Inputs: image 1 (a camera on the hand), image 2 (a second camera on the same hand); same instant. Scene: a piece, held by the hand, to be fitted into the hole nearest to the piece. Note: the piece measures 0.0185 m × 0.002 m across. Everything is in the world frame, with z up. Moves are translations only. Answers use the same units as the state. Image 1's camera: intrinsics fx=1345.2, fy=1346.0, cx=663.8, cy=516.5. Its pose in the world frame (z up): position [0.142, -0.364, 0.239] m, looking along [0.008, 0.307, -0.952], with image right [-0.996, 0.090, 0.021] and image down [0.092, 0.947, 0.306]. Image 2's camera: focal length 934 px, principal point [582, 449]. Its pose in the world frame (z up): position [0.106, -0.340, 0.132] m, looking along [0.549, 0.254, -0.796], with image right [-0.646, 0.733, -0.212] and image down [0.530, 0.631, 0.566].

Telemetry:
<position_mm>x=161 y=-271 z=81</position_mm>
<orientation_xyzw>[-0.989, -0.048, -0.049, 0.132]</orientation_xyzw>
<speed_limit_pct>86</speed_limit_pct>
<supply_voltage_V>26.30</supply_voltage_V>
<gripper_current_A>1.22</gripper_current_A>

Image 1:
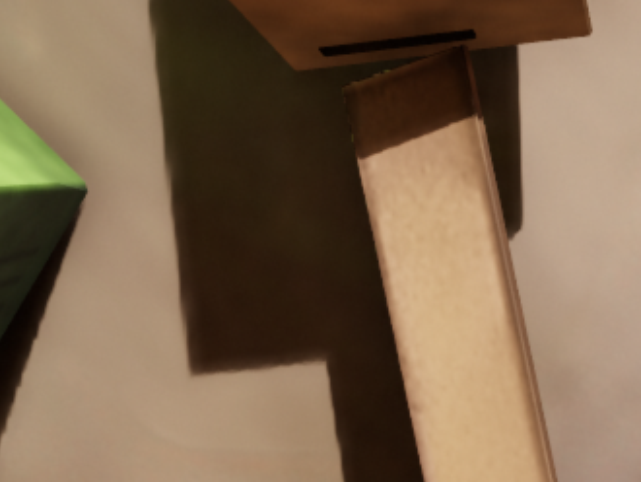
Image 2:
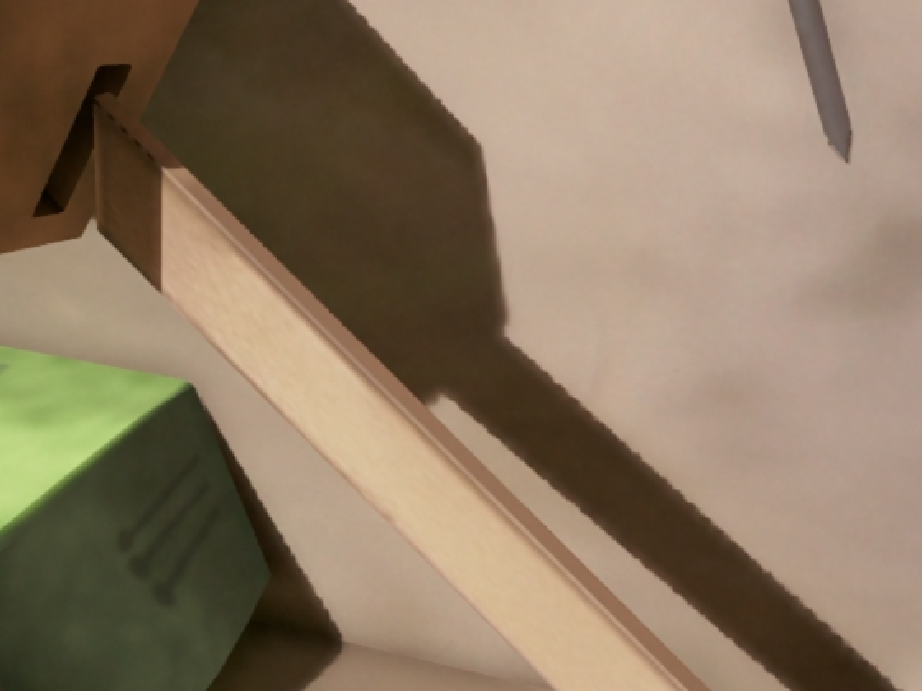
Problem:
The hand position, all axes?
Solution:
x=161 y=-271 z=81

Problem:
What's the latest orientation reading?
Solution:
[-0.989, -0.048, -0.049, 0.132]

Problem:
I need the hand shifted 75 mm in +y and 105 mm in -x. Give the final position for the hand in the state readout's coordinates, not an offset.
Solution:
x=56 y=-196 z=81

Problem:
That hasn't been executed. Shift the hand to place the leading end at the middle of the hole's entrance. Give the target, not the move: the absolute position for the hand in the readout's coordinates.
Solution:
x=161 y=-274 z=80
